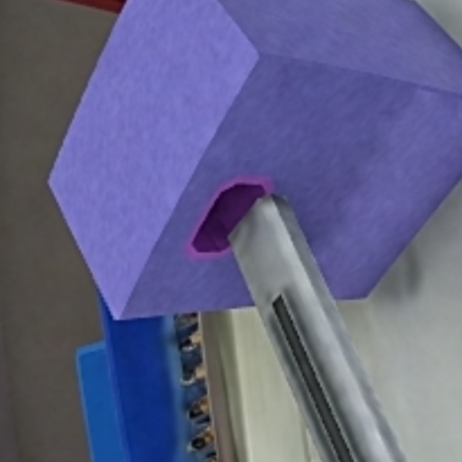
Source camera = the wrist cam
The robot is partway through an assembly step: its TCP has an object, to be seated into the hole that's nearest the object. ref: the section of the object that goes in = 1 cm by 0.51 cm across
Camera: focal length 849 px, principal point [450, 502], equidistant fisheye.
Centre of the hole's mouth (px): [228, 218]
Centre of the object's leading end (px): [257, 220]
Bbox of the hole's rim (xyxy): [191, 183, 266, 252]
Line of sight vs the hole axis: 54.1°
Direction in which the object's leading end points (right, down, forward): [-0.42, -0.89, 0.19]
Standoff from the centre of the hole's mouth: 4.6 mm
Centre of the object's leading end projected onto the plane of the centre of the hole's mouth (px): [242, 197]

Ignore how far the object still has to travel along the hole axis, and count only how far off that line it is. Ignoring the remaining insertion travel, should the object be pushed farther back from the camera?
Yes.

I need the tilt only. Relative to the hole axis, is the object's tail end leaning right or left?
Left

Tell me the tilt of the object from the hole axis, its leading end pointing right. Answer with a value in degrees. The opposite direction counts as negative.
7.9
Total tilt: 7.9°
